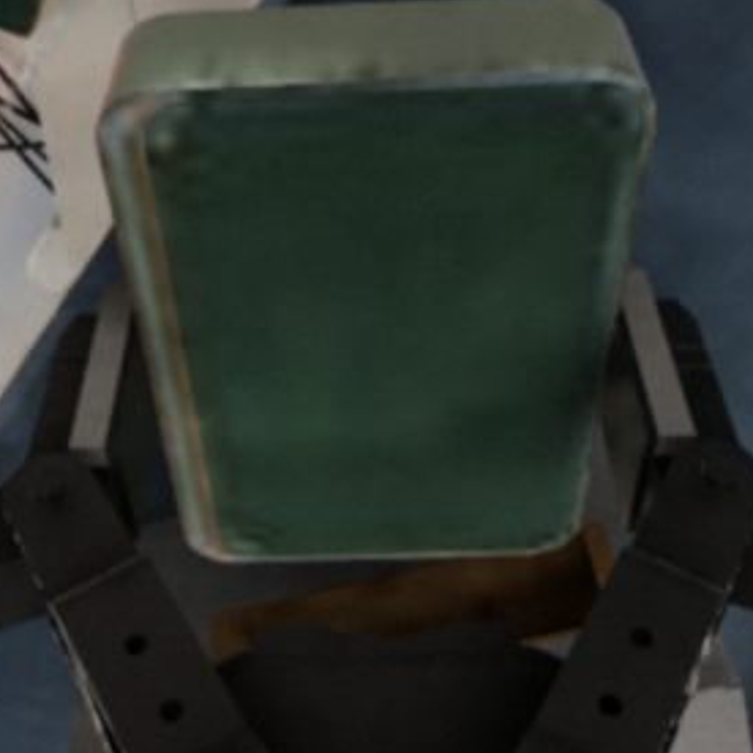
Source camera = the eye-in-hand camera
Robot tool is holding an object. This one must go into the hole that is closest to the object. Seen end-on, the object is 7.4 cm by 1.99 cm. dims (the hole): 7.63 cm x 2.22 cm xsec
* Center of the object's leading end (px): [380, 516]
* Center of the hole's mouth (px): [408, 617]
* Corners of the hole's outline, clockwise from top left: [230, 614], [582, 529], [610, 620], [227, 708]
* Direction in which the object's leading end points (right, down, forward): [0.04, 0.75, 0.66]
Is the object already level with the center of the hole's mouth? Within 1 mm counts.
No
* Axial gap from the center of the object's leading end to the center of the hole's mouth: 0.0192 m
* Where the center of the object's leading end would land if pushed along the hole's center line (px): [405, 577]
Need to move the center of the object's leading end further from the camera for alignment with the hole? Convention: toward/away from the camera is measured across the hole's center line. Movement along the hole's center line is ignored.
No
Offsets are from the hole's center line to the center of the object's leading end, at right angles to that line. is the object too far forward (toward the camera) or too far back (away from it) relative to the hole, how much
too far back, 9.5 mm
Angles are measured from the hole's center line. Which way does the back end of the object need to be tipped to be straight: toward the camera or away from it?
The back end needs to be tipped away from the camera.
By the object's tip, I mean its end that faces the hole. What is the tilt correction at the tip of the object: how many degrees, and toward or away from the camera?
12° toward the camera
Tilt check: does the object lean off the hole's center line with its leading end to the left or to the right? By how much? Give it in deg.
Left, 12°
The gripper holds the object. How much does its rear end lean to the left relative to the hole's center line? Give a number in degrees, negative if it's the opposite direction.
-12
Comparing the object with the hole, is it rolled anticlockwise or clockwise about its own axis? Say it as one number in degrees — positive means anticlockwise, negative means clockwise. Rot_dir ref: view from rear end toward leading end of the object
-4
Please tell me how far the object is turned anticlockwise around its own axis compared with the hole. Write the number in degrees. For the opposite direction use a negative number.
-4
